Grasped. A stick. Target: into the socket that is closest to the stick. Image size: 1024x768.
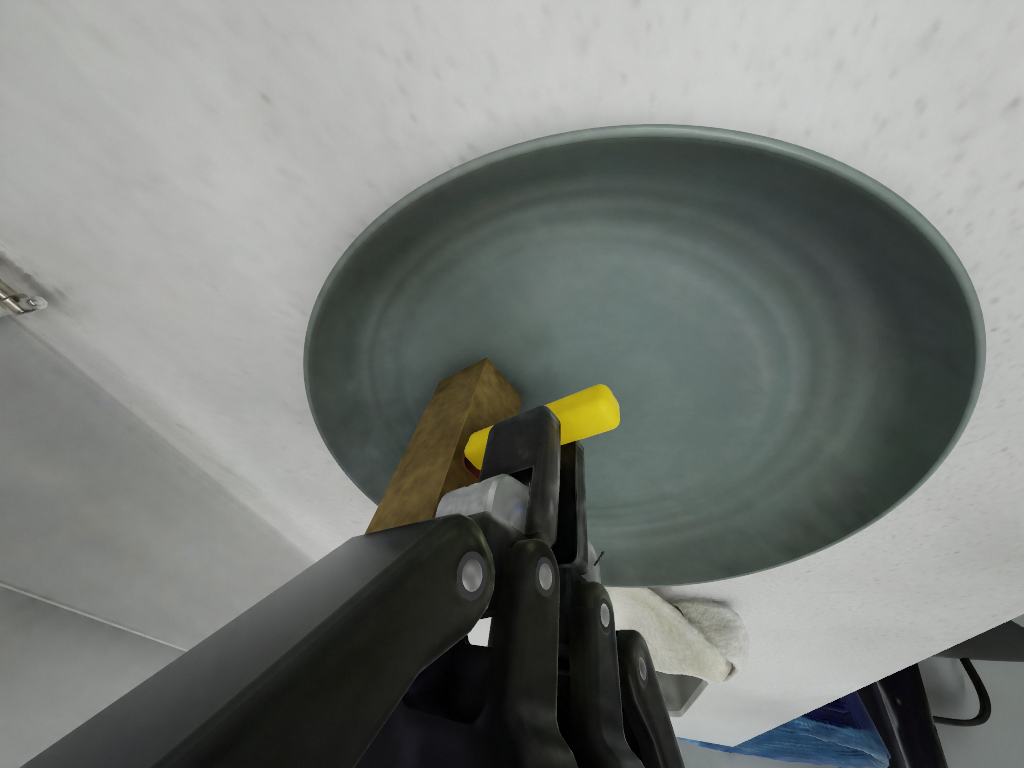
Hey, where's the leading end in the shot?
x=473, y=452
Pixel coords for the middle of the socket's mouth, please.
x=476, y=460
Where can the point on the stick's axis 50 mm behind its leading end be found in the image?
x=605, y=406
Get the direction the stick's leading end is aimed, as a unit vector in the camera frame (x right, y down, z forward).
[-0.80, 0.36, 0.48]
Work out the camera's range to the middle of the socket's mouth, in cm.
12.6 cm
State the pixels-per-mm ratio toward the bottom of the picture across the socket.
2.8
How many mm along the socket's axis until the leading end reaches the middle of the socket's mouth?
2.8 mm
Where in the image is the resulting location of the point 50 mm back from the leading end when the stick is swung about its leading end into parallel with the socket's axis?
x=605, y=405
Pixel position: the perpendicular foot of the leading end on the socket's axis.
x=482, y=458
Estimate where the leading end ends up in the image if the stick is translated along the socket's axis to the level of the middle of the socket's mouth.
x=467, y=455
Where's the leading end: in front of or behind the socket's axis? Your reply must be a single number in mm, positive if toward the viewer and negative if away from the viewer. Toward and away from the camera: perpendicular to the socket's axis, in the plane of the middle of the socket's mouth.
4.0
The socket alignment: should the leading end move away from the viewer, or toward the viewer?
Away
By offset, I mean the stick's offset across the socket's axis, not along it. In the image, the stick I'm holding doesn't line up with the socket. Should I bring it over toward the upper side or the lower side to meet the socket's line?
lower
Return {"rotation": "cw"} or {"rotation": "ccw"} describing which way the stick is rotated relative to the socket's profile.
{"rotation": "cw"}
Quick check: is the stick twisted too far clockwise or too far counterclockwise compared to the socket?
clockwise
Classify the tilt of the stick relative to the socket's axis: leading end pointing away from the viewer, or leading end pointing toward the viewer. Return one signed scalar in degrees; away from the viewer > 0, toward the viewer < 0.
1
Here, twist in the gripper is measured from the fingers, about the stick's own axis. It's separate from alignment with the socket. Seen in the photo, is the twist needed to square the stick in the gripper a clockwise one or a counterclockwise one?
It's a counterclockwise twist.
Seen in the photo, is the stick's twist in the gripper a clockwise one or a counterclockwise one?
It's a clockwise twist.
